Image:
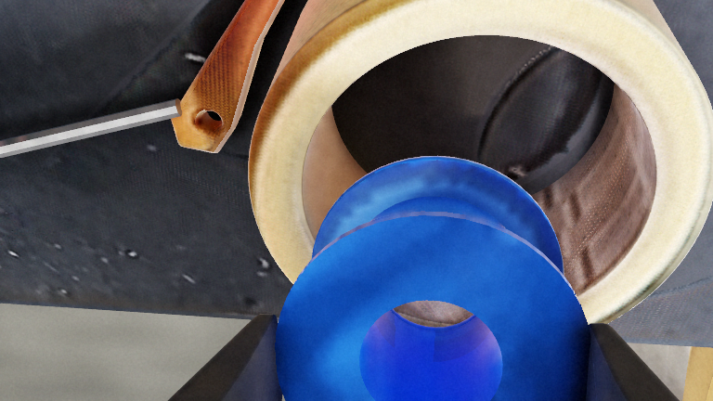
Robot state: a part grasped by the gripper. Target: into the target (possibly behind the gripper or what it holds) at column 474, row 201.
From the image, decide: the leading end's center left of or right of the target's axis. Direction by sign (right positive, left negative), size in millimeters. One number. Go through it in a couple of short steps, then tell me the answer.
Leading end at [435, 275], target at [474, 201]
Gap along the axis ≈ 24.8 mm
Pushed straight in, it lands at [436, 203]
Its miss has a component of 37.8 px left
Scale that way ≈ 4.43 px/mm
Offset = 37.8 / 4.43 = 8.5 mm
Answer: -8.5
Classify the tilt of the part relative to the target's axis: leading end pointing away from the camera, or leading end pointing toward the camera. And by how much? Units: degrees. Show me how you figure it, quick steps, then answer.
If it were straight, the part would be seen about 42° from end-on
It's seen about 24° from end-on
Its rear end leans 42 - 24 = 18° toward the camera, so its leading end points away from the camera
Answer: away, 18 degrees
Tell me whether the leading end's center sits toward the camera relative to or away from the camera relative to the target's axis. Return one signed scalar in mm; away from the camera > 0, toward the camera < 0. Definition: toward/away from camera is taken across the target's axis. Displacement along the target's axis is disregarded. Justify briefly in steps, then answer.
Leading end at [435, 275], target at [474, 201]
Gap along the axis ≈ 24.8 mm
Pushed straight in, it lands at [436, 203]
Its miss has a component of 2.1 px away from the camera
Scale that way ≈ 3.55 px/mm
Offset = 2.1 / 3.55 = 0.6 mm
Answer: 0.6
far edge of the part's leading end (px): [437, 384]
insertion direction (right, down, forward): [0.10, -0.58, 0.81]
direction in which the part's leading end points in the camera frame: [0.12, -0.32, 0.94]
